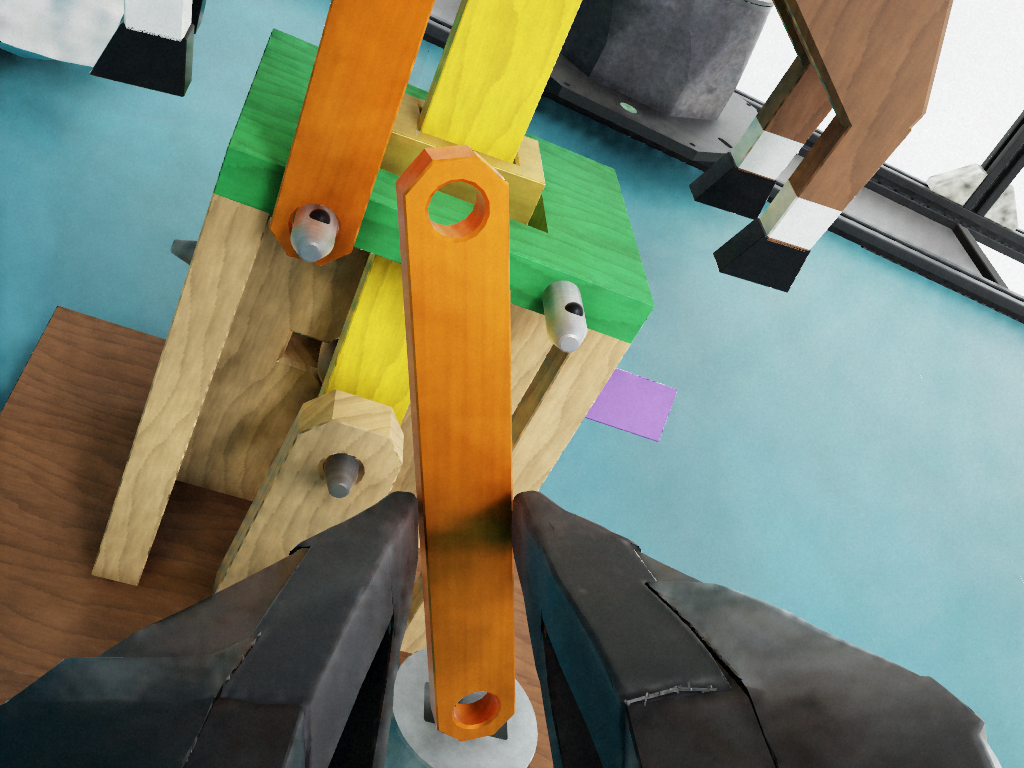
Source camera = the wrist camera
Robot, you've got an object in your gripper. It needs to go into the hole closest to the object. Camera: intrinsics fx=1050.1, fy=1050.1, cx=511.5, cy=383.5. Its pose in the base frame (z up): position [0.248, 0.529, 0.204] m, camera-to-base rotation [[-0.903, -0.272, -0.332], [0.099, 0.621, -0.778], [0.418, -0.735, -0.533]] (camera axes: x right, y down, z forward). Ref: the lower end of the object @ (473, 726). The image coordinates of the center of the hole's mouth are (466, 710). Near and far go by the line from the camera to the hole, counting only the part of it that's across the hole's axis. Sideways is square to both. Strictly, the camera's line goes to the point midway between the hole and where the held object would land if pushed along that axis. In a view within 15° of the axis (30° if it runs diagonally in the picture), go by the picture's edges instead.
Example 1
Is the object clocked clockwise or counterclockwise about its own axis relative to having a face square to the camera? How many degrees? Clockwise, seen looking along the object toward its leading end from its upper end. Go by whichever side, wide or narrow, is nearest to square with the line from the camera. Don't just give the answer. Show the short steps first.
Across its leading end, its midline runs from (449, 732) to (497, 721)
Square to the camera, that would run from (448, 728) to (498, 725)
So it's rolled about 12° counterclockwise
Answer: 12° counterclockwise
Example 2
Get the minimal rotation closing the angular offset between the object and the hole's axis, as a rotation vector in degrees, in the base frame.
[-10, -24, 0]
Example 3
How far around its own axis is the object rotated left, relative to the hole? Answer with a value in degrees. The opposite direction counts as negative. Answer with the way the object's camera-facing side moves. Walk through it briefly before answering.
Across its leading end, its midline runs from (449, 732) to (497, 721)
Matched to the hole, that would run from (448, 728) to (498, 725)
So it's rolled about 11° right
Answer: -11
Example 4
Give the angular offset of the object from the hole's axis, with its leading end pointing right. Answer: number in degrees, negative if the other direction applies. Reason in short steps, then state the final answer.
Leading end at (473, 726)
50 mm back along its center line: (464, 495)
If it were straight, that would be at (604, 542)
The difference has a component of 141.5 px left
At about 6.53 px/mm, that's 141.5 / 6.53 = 21.7 mm
Its upper end leans asin(21.7 / 50) = 26° that way, so its leading end points right
Answer: 26
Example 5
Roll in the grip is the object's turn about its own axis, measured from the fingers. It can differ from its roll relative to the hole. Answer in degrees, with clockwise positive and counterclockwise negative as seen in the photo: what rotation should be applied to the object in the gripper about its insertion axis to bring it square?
+14°
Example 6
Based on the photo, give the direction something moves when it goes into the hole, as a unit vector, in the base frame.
[0.00, 0.00, -1.00]
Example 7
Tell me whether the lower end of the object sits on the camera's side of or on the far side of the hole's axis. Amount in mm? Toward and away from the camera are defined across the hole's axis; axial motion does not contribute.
5.1 mm to the camera's side
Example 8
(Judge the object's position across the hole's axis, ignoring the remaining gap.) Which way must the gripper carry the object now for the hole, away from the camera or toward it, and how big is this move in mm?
Away from the camera, 5.1 mm.
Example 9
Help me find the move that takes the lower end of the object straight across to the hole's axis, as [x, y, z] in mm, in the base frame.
[-0.5, -5.8, 0.0]
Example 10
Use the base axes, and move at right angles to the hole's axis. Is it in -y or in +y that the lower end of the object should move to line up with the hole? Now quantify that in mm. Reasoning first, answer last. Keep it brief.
Move right ≈ -2.8 mm, along [-0.84, 0.55, 0.00]
Move away from the camera ≈ 5.1 mm, along [-0.55, -0.84, 0.00]
y: -2.8 × 0.55 + 5.1 × -0.84 = -5.8 mm
Answer: 5.8 mm -y
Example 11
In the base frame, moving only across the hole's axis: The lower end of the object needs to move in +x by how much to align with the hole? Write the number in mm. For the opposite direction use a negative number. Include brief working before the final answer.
Move right ≈ -2.8 mm, along [-0.84, 0.55, 0.00]
Move away from the camera ≈ 5.1 mm, along [-0.55, -0.84, 0.00]
x: -2.8 × -0.84 + 5.1 × -0.55 = -0.5 mm
Answer: -0.5
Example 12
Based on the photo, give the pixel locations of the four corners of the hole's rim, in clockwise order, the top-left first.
(424, 681), (506, 701), (507, 740), (423, 720)
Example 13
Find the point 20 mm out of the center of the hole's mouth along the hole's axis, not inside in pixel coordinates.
(511, 645)
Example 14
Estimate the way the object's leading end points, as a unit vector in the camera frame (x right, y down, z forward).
[0.01, 0.87, 0.49]
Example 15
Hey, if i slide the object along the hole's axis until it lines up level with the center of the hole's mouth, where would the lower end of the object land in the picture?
(465, 738)
